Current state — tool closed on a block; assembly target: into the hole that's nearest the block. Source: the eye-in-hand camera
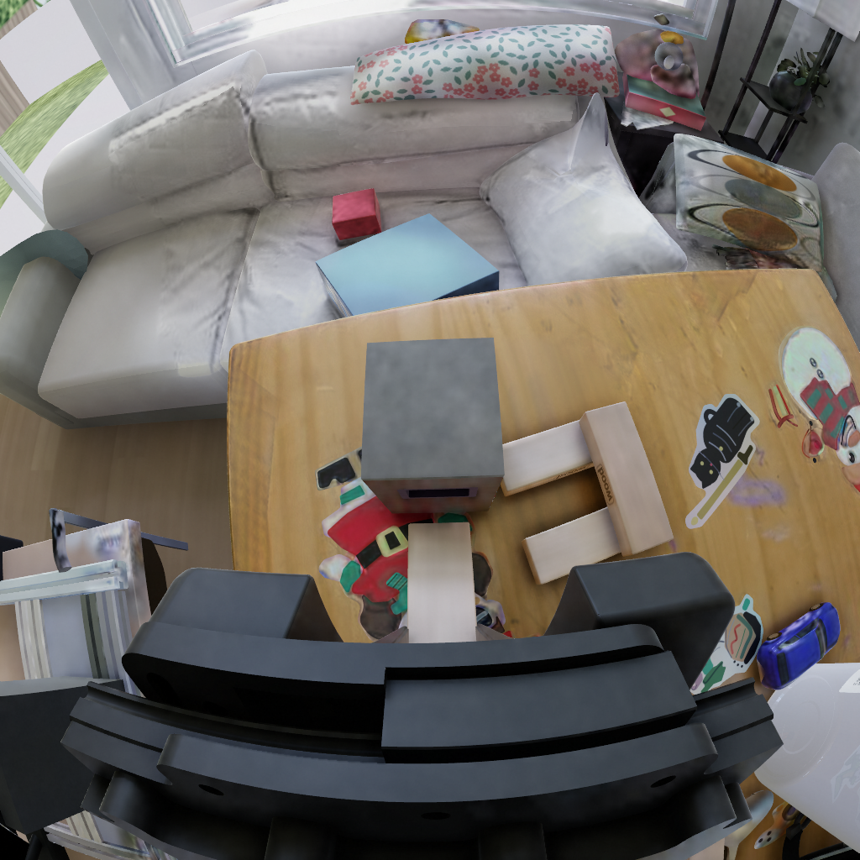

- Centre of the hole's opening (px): (438, 493)
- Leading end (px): (439, 531)
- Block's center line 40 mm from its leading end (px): (441, 622)
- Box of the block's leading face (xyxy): [408, 521, 469, 540]
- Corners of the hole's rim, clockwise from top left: (405, 490), (469, 488), (468, 496), (409, 497)
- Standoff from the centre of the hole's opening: 15.6 mm
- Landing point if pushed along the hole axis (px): (438, 494)

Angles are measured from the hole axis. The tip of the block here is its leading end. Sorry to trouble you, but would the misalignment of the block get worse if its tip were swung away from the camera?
Yes

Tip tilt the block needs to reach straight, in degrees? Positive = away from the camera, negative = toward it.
-23.2°

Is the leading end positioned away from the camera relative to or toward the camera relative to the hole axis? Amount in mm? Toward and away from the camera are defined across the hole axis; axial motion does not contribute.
Away, 2.3 mm

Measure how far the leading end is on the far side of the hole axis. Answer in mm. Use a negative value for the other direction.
2.3

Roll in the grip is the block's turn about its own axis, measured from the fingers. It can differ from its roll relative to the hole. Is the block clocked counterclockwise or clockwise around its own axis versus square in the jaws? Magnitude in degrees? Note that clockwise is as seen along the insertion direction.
Clockwise, 0.7°

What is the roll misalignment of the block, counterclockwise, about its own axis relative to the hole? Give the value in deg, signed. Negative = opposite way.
-2.5

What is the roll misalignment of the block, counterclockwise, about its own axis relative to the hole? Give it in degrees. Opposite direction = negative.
-2.5
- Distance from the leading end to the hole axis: 2.3 mm
